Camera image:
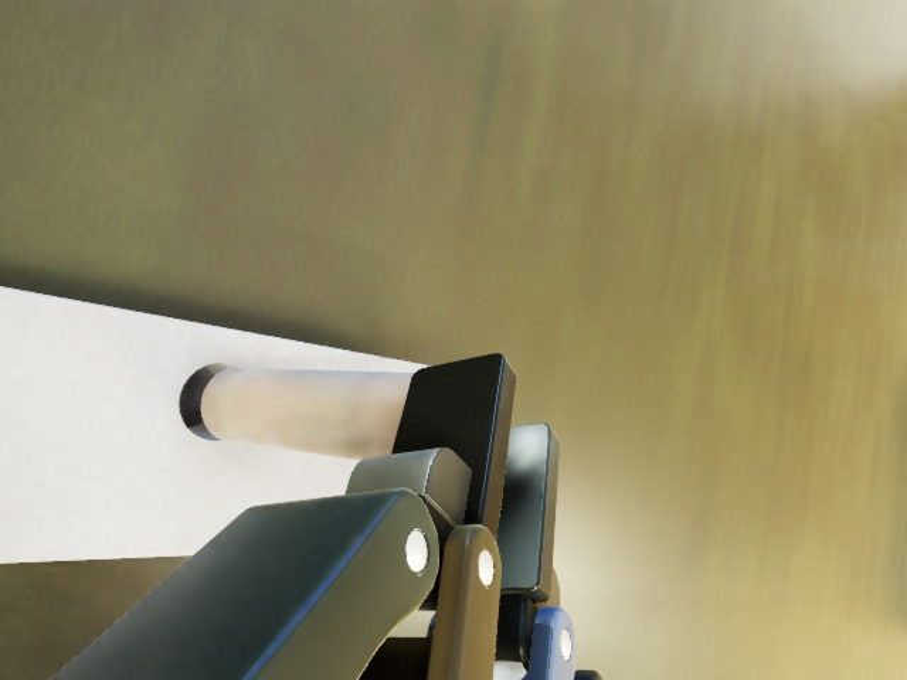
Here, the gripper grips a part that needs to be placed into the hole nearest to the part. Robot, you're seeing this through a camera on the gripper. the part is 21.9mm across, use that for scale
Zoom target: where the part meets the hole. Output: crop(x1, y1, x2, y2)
crop(180, 270, 500, 590)
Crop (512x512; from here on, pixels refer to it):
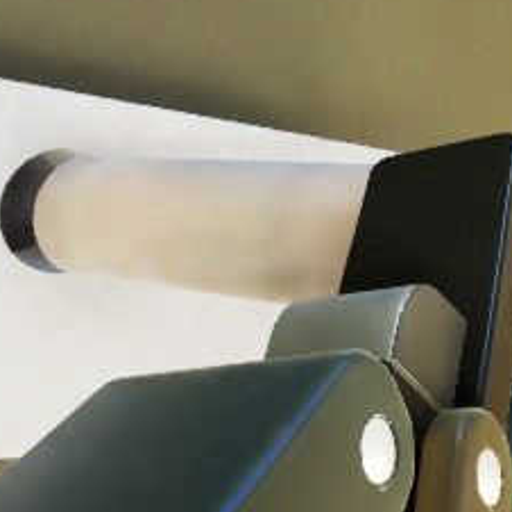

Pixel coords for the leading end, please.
[86, 214]

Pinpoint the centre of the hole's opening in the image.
[63, 210]

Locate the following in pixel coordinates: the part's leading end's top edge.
[99, 156]

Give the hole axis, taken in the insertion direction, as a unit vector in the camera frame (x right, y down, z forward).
[-0.64, 0.00, 0.77]

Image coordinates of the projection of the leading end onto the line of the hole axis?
[69, 211]

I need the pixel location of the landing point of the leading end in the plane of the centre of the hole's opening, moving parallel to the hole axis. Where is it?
[80, 213]

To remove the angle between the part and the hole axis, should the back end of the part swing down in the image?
Yes

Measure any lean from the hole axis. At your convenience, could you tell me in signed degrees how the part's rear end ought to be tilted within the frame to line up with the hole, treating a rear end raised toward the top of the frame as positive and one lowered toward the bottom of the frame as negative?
-4°

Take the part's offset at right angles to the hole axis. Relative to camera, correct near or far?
Near

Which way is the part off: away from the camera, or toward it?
away

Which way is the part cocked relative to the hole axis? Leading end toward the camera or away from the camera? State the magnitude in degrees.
Toward, 13°

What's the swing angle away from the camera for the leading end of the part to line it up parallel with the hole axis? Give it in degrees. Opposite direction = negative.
13
